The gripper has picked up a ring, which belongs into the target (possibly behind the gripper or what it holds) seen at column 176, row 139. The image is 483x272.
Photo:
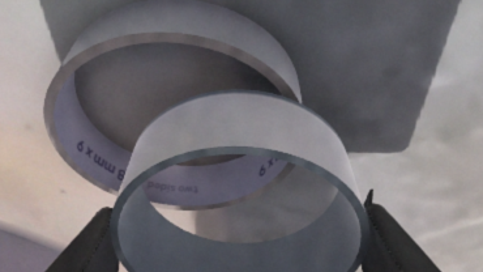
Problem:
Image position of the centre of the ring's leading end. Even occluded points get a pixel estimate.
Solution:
x=239, y=177
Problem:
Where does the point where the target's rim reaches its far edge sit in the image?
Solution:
x=174, y=206
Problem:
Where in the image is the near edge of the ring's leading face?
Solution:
x=252, y=89
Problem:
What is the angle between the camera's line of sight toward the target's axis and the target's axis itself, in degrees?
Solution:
51
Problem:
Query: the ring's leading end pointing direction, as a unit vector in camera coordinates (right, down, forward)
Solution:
[0.03, -0.46, 0.89]
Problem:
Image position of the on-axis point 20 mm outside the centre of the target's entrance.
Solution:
x=164, y=205
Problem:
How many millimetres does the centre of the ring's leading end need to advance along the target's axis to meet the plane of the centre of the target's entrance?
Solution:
6.4 mm
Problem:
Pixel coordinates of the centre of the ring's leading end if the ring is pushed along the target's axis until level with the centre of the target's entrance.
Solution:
x=239, y=158
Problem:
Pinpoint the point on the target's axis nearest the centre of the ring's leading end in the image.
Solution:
x=172, y=157
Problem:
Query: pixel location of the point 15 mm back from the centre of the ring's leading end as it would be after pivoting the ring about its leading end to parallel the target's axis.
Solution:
x=238, y=230
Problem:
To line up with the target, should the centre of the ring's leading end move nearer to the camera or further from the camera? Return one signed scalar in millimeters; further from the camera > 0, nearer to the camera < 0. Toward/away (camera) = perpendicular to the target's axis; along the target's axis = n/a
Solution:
-6.4
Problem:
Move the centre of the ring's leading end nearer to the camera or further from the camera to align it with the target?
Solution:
nearer
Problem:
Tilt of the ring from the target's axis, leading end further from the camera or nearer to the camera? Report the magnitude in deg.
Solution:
8 degrees further
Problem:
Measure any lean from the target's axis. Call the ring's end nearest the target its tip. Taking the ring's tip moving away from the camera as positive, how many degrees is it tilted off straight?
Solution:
8°
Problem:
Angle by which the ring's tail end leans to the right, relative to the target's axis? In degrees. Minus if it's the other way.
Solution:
-1
